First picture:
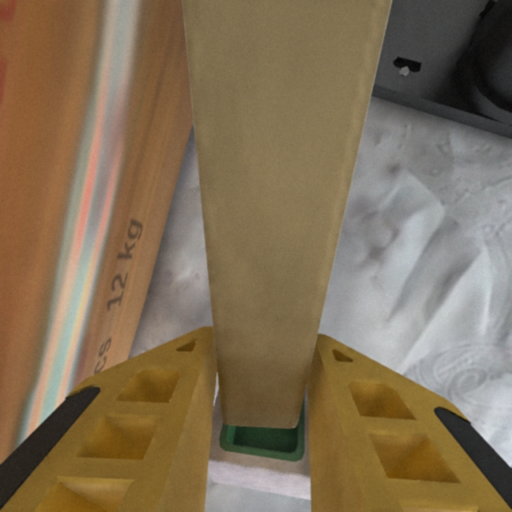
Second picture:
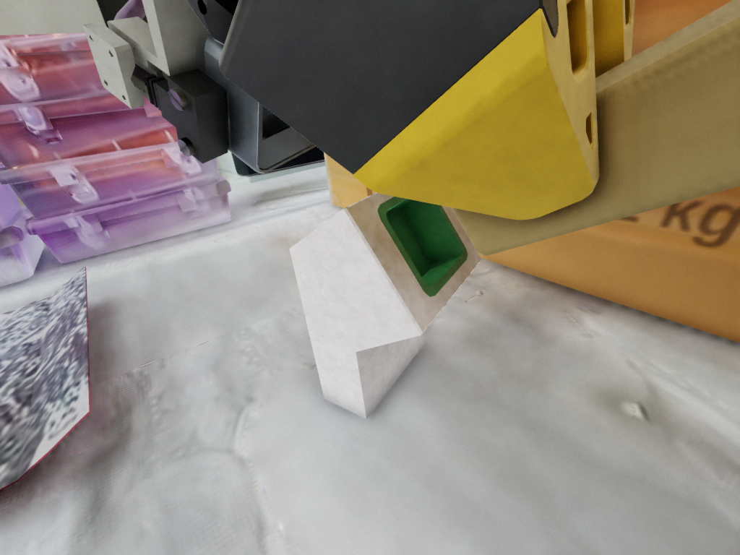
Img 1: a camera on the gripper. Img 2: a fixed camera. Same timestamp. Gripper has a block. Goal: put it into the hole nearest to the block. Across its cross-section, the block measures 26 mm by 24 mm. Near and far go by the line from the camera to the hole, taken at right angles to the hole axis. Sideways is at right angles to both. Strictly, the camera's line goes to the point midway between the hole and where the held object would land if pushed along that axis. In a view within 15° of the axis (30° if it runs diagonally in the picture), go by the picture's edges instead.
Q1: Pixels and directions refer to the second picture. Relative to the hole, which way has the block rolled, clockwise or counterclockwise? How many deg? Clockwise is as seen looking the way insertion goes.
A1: Counterclockwise, 7 degrees
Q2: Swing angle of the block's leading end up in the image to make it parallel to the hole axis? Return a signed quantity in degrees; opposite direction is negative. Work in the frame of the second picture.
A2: -5
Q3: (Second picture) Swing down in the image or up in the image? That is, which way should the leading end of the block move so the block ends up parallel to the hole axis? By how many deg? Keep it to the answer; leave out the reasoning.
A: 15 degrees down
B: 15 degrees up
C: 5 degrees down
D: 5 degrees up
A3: C
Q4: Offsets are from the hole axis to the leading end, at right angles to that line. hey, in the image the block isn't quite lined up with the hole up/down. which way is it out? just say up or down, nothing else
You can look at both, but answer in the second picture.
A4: up
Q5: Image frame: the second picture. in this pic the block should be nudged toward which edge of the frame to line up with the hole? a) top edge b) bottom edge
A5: b
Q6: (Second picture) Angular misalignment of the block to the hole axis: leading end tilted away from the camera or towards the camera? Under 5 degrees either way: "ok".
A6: Away
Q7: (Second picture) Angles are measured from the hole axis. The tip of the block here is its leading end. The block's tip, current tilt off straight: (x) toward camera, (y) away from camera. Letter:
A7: y
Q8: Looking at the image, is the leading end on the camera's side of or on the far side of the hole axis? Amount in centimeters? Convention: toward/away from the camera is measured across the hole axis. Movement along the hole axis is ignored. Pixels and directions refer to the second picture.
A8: Camera's side, 0.06 cm
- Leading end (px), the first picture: [260, 394]
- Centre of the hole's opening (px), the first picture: [264, 411]
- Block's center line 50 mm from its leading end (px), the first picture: [266, 290]
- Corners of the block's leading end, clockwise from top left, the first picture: [231, 365], [290, 368], [296, 431], [222, 427]
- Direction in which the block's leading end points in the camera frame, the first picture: [-0.02, 0.85, 0.52]
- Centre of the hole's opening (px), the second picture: [427, 234]
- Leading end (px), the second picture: [474, 201]
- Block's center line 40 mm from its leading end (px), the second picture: [651, 126]
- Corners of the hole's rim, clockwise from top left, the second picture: [382, 212], [426, 186], [464, 252], [429, 290]
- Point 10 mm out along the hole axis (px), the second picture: [453, 221]
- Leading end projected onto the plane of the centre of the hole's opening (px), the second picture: [423, 228]
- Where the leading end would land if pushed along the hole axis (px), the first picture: [264, 417]
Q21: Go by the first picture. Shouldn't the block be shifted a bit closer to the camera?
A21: No
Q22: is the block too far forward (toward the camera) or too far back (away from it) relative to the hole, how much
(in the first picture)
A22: too far forward, 2.3 mm
